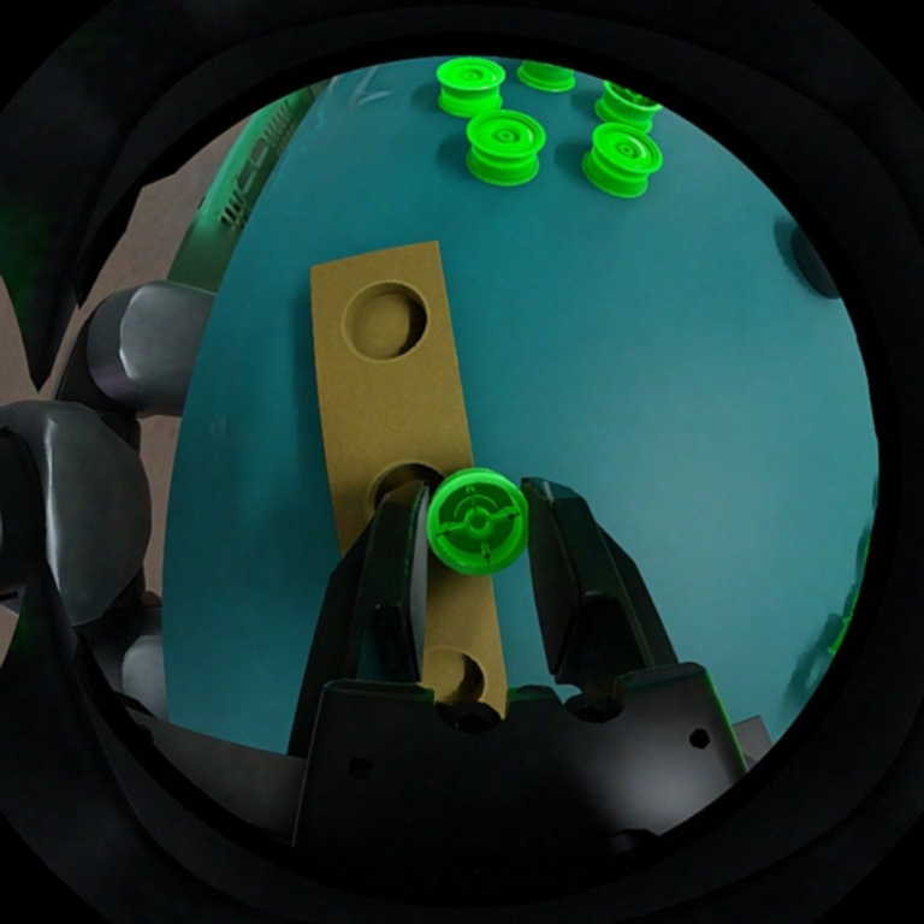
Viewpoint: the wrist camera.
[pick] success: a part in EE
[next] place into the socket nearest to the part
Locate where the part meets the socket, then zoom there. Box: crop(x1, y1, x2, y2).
crop(320, 340, 640, 660)
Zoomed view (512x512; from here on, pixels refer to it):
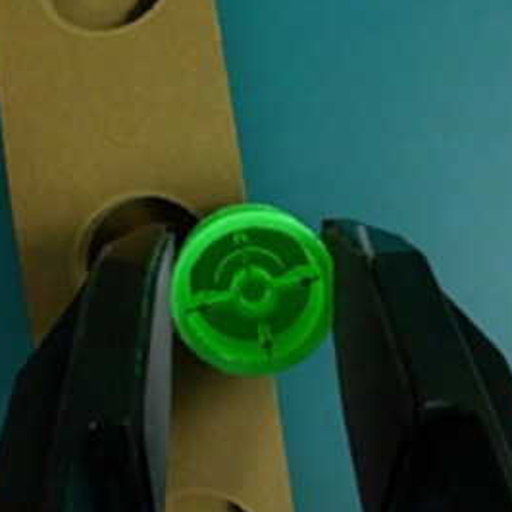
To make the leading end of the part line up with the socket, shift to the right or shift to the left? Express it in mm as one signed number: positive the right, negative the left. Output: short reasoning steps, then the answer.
Leading end at [249, 277], socket at [145, 267]
Gap along the axis ≈ 5.6 mm
Pushed straight in, it lands at [248, 273]
Its miss has a component of 103.4 px to the right
Scale that way ≈ 5.32 px/mm
Offset = 103.4 / 5.32 = 19.4 mm
=> -19.4
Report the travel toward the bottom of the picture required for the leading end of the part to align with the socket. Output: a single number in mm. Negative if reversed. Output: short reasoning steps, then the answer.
Leading end at [249, 277], socket at [145, 267]
Gap along the axis ≈ 5.6 mm
Pushed straight in, it lands at [248, 273]
Its miss has a component of 5.7 px toward the bottom of the picture
Scale that way ≈ 5.29 px/mm
Offset = 5.7 / 5.29 = 1.1 mm
=> -1.1
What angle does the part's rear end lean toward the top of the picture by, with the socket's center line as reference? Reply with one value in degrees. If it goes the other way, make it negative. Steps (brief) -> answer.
Leading end at [249, 277]
10 mm back along its center line: [252, 288]
If it were straight, that would be at [251, 283]
The difference has a component of 4.9 px toward the bottom of the picture
At about 6.05 px/mm, that's 4.9 / 6.05 = 0.8 mm
Its rear end leans asin(0.8 / 10) = 5° that way, so its leading end points toward the top of the picture
=> -5
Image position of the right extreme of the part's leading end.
[322, 276]
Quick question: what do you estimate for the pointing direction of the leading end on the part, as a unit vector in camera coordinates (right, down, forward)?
[-0.02, -0.06, 1.00]
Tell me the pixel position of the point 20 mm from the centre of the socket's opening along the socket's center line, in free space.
[129, 279]
